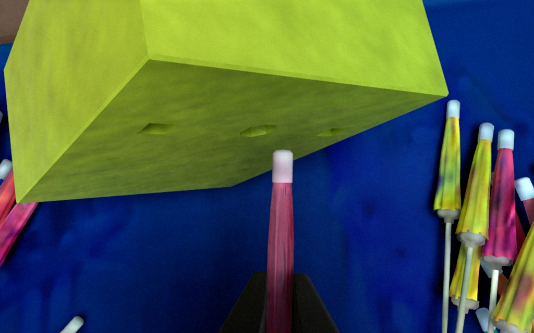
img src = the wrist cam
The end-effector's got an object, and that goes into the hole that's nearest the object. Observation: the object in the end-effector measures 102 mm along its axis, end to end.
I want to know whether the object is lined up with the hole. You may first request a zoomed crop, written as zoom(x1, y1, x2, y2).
zoom(190, 100, 350, 260)
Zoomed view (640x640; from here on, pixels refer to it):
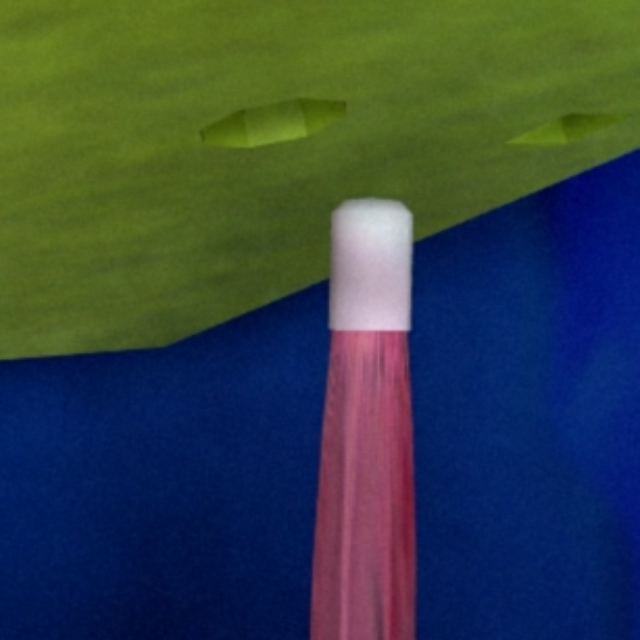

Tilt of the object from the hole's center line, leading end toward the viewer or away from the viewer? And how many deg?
toward, 10°

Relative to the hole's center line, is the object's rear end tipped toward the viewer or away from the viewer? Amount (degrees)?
away, 10°

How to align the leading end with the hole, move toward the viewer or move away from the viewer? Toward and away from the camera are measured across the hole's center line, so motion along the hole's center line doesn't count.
toward

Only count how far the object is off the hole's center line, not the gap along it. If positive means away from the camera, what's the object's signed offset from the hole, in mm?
+2 mm

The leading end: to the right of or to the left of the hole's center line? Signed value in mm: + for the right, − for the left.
5

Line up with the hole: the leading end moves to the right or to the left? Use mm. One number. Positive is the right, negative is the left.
-5
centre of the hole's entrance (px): x=274, y=123
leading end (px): x=372, y=198
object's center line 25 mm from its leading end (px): x=363, y=595
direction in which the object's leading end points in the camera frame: [0.02, -1.00, 0.01]
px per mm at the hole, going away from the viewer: 4.2
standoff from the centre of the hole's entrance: 5 mm
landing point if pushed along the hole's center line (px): x=355, y=116
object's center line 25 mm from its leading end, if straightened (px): x=455, y=593
